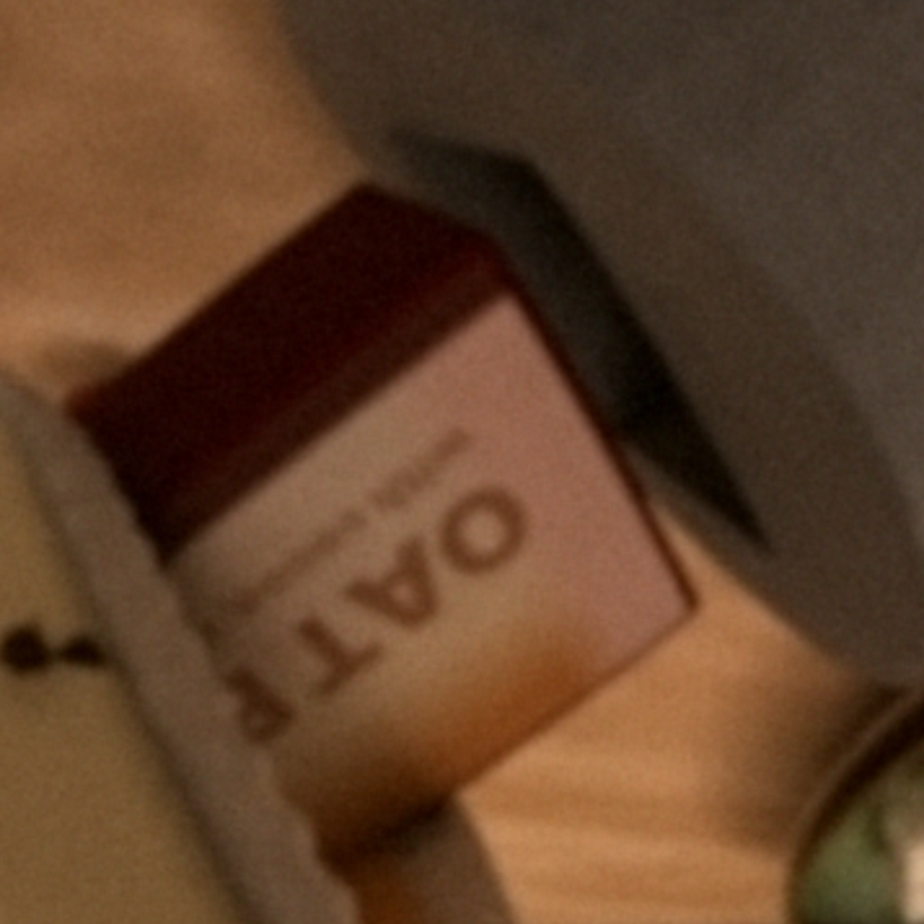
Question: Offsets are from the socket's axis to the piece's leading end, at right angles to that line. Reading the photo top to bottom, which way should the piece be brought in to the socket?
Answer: Toward the top

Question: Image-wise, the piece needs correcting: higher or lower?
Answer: Higher

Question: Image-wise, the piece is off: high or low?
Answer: Low

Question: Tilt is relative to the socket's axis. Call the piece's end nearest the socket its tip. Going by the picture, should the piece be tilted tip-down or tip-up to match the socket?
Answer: tip-up

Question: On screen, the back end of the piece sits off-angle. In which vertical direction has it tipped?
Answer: Up
